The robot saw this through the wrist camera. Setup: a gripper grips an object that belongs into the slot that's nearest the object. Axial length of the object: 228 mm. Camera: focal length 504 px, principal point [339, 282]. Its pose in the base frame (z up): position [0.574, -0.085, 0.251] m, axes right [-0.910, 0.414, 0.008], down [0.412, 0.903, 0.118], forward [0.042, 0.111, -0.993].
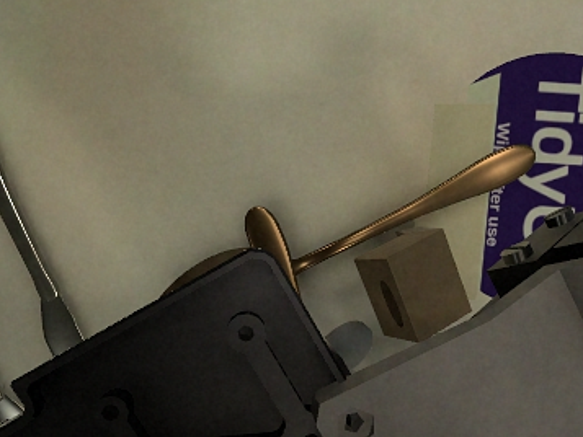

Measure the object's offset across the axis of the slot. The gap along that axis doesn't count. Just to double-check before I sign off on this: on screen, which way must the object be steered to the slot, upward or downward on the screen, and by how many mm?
Upward, 4.4 mm

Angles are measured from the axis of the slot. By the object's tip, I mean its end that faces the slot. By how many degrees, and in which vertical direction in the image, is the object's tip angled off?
6° up

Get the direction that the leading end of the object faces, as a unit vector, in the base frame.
[-0.86, -0.09, -0.50]

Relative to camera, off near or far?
Far

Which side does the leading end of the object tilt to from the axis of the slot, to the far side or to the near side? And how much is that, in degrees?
3° to the far side

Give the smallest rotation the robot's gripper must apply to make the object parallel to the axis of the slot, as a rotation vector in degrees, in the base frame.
[2, 4, -4]

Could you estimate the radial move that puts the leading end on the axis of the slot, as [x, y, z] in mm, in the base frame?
[-3.5, -6.4, 7.2]

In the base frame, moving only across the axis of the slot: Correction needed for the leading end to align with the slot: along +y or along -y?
-y

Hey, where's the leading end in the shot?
[368, 330]

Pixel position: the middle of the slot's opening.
[391, 303]

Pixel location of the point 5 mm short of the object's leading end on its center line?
[359, 337]

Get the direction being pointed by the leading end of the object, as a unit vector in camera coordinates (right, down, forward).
[0.75, -0.49, 0.45]

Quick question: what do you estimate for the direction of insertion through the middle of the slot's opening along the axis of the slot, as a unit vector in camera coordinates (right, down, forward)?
[0.82, -0.42, 0.40]

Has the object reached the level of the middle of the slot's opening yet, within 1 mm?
no

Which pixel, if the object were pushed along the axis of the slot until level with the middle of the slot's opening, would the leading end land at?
[387, 319]

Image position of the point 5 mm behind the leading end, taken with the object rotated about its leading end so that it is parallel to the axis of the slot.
[358, 336]

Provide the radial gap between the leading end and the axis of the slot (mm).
10.2
